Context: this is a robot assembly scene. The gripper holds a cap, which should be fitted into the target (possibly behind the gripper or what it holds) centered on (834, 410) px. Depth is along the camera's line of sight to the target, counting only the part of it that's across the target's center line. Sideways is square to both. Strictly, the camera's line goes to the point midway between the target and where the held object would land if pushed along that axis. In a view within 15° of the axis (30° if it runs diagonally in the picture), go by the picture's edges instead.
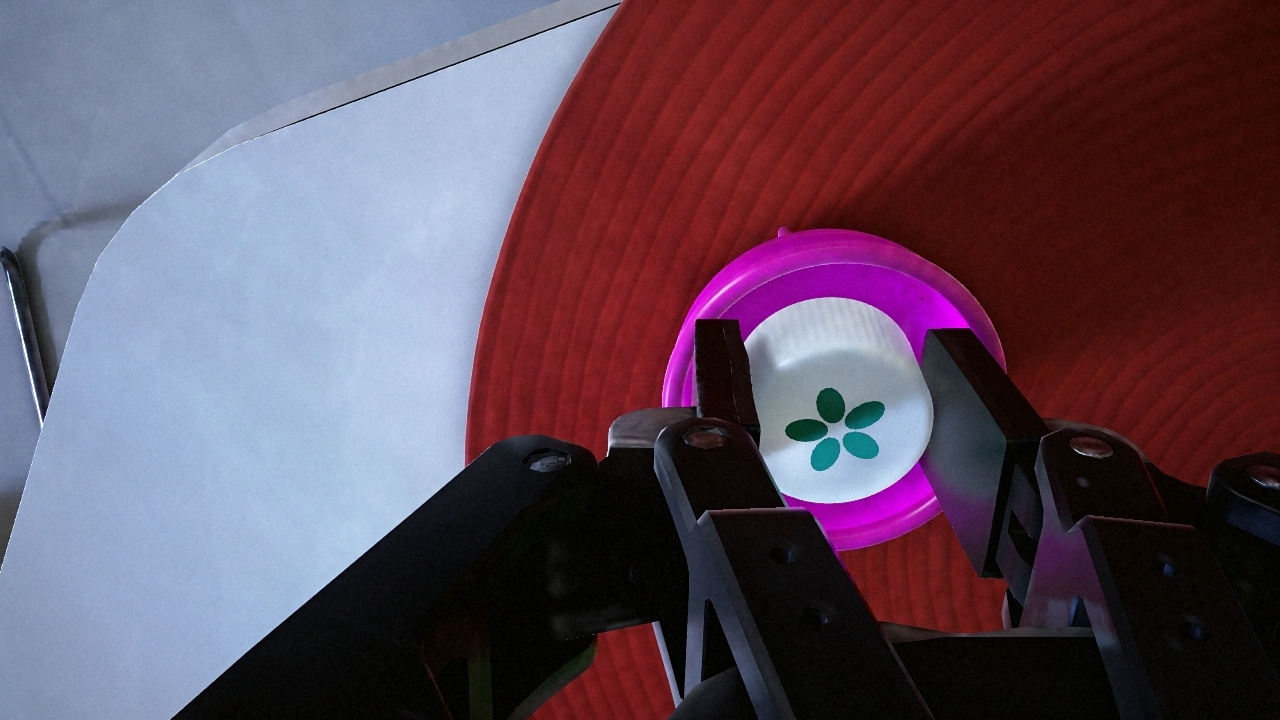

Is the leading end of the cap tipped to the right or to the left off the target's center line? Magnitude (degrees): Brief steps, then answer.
Leading end at (822, 374)
10 mm back along its center line: (831, 408)
If it were straight, that would be at (832, 402)
The difference has a component of 2.5 px to the left
At about 6.49 px/mm, that's 2.5 / 6.49 = 0.4 mm
Its rear end leans asin(0.4 / 10) = 2° that way, so its leading end points to the right
So: right, 2°
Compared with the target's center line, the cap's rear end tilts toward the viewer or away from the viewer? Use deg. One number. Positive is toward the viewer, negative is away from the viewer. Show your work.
Leading end at (822, 374)
10 mm back along its center line: (831, 408)
If it were straight, that would be at (832, 402)
The difference has a component of 5.7 px away from the viewer
At about 5.64 px/mm, that's 5.7 / 5.64 = 1.0 mm
Its rear end leans asin(1.0 / 10) = 6° that way, so its leading end points toward the viewer
So: -6
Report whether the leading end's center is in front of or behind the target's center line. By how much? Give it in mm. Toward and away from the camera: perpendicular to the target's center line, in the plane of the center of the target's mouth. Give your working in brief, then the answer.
Leading end at (822, 374), target at (834, 410)
Gap along the axis ≈ 4.9 mm
Pushed straight in, it lands at (817, 362)
Its miss has a component of 51.5 px toward the viewer
Scale that way ≈ 5.21 px/mm
Offset = 51.5 / 5.21 = 9.9 mm
So: in front, 9.9 mm
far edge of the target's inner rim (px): (878, 533)
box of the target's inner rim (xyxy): [680, 263, 991, 540]
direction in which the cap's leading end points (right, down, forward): [0.00, -0.51, 0.86]
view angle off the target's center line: 29°
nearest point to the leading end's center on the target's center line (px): (839, 424)
